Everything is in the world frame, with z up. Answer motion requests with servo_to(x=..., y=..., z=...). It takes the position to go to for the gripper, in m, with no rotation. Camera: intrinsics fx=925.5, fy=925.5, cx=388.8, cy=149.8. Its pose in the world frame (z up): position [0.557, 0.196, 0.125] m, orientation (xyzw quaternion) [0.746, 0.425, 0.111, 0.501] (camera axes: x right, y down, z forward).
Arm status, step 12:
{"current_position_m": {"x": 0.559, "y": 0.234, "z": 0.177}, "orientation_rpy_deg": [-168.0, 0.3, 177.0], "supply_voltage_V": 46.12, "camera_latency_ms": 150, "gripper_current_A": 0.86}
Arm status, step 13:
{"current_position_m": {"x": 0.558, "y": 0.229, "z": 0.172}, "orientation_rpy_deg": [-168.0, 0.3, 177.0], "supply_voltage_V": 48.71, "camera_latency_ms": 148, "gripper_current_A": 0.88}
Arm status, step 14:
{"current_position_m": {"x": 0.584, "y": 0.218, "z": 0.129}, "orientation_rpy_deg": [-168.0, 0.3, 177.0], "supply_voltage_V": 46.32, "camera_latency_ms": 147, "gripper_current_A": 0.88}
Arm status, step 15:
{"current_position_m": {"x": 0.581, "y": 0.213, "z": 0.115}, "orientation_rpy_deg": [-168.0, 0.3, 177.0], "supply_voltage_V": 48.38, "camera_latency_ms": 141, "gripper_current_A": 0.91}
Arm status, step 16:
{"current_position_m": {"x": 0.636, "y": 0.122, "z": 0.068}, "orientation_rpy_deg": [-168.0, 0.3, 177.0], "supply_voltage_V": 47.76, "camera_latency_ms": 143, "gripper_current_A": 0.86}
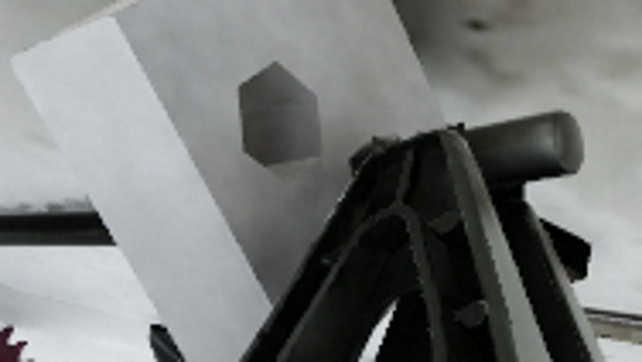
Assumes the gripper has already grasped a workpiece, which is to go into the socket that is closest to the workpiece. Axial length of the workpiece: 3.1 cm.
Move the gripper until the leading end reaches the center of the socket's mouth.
servo_to(x=0.623, y=0.115, z=0.065)

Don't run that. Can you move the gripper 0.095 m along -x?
servo_to(x=0.541, y=0.122, z=0.068)

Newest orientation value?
[-168.0, 0.3, 177.0]

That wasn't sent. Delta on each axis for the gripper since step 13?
{"x": 0.078, "y": -0.107, "z": -0.104}
